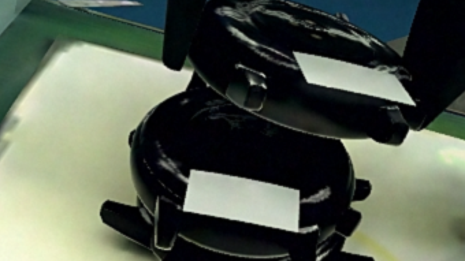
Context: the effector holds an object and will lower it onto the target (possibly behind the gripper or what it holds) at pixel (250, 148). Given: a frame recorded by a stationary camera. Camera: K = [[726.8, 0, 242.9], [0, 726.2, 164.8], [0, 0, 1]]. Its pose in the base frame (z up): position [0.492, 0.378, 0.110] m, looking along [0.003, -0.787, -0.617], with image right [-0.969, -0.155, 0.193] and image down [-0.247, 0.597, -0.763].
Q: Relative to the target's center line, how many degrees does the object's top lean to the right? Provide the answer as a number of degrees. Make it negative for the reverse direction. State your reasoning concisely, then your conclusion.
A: Bottom at (292, 85)
10 mm back along its center line: (309, 38)
If it were straight, that would be at (304, 41)
The difference has a component of 4.4 px to the right
At about 5.33 px/mm, that's 4.4 / 5.33 = 0.8 mm
Its top leans asin(0.8 / 10) = 5° that way, so its bottom points to the left
Answer: 5
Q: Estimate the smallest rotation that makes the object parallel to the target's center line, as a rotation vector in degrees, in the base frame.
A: [-10, 5, 0]
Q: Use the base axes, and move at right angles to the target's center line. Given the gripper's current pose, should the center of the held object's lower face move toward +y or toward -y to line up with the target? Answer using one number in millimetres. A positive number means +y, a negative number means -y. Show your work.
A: Move to the right ≈ -4.7 mm, along [-1.00, 0.02, 0.00]
Move away from the viewer ≈ -11.5 mm, along [-0.02, -1.00, 0.00]
y: -4.7 × 0.02 + -11.5 × -1.0 = 11.4 mm
Answer: 11.4
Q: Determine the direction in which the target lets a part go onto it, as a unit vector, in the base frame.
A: [0.00, 0.00, -1.00]
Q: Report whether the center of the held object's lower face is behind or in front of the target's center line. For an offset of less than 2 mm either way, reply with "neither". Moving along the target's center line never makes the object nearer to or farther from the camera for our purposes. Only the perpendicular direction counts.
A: behind
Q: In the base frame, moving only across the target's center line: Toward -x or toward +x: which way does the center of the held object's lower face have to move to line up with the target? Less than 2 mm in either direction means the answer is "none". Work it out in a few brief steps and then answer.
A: Move to the right ≈ -4.7 mm, along [-1.00, 0.02, 0.00]
Move away from the viewer ≈ -11.5 mm, along [-0.02, -1.00, 0.00]
x: -4.7 × -1.0 + -11.5 × -0.02 = 4.9 mm
Answer: +x
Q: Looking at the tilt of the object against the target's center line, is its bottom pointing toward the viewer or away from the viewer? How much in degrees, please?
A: toward, 10°
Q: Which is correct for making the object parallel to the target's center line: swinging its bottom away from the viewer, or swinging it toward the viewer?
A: away
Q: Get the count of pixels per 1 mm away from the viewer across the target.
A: 3.1
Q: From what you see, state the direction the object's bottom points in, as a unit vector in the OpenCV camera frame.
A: [-0.30, 0.83, 0.47]
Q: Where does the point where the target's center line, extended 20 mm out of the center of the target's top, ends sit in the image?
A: (272, 58)
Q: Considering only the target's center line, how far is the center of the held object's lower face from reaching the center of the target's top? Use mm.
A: 8.9 mm
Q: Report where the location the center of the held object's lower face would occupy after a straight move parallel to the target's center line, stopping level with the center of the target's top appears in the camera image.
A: (281, 122)
